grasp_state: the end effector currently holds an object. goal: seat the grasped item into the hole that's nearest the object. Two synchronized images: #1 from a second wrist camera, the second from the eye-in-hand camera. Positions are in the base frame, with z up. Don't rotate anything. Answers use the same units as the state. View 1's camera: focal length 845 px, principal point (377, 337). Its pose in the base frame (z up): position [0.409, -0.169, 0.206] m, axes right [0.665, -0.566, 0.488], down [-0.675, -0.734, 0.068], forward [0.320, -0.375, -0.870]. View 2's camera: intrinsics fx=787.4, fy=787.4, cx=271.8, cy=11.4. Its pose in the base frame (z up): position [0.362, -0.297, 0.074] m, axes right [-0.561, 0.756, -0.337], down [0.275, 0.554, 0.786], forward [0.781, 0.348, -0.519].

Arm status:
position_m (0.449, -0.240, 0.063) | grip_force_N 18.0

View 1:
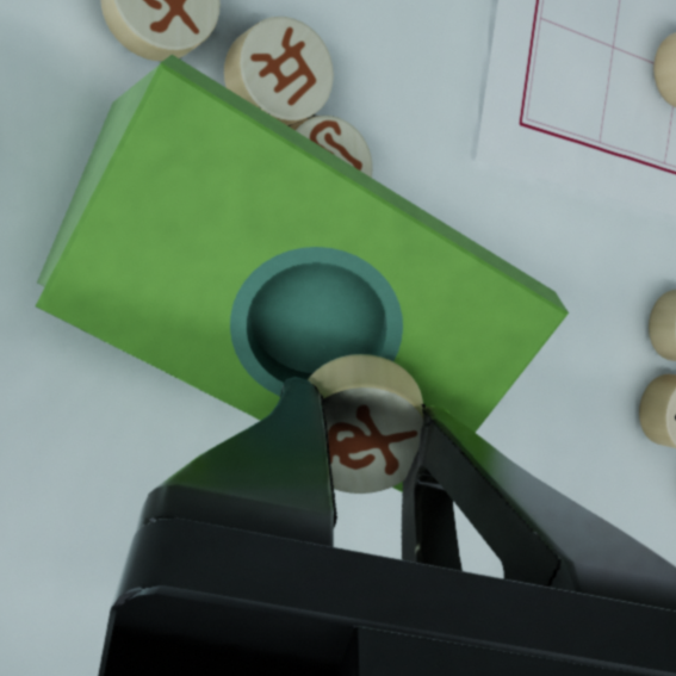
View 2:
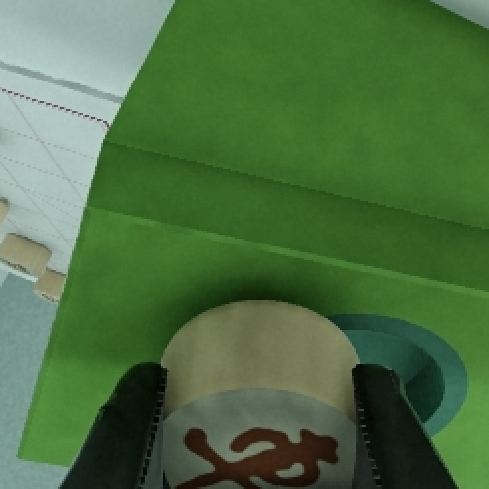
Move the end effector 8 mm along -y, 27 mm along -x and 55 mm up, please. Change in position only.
(-0.027, -0.008, 0.055)

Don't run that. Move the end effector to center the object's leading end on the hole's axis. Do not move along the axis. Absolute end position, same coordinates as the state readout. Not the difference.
(0.450, -0.223, 0.064)
